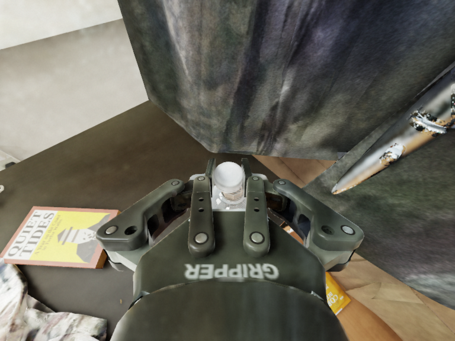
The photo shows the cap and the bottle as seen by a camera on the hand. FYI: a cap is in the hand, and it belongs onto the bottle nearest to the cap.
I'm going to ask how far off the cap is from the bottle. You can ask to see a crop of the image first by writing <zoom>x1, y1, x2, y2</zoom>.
<zoom>150, 130, 250, 230</zoom>
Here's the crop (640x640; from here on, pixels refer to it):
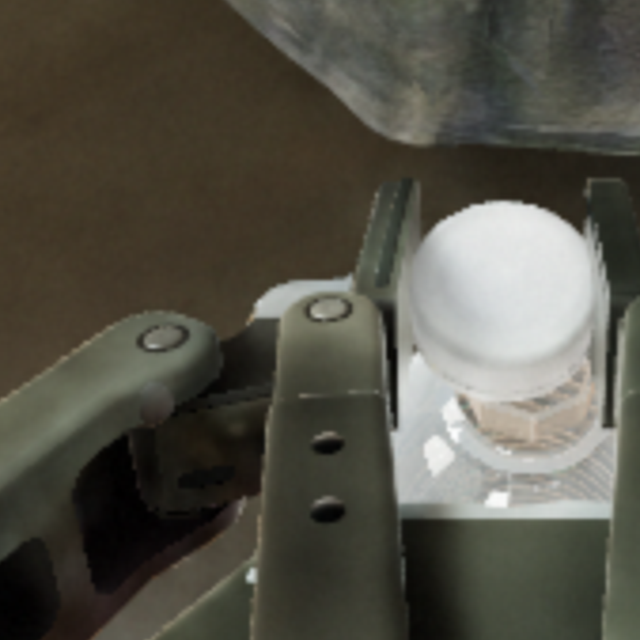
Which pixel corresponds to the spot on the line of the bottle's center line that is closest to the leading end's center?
[530, 331]
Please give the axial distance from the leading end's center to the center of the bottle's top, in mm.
7.9
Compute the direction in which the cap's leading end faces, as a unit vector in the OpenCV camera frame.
[-0.01, 0.53, 0.85]
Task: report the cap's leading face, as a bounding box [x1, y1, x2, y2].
[411, 240, 595, 402]
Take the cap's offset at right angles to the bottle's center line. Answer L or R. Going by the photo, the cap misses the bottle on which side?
L
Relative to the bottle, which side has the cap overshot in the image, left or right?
Left
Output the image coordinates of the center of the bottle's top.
[529, 354]
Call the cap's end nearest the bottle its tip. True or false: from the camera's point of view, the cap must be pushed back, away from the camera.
False
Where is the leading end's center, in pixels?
[503, 318]
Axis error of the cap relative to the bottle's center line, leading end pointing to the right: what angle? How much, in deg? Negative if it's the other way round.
-1
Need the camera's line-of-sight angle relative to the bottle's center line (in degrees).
26
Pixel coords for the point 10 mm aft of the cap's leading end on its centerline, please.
[504, 285]
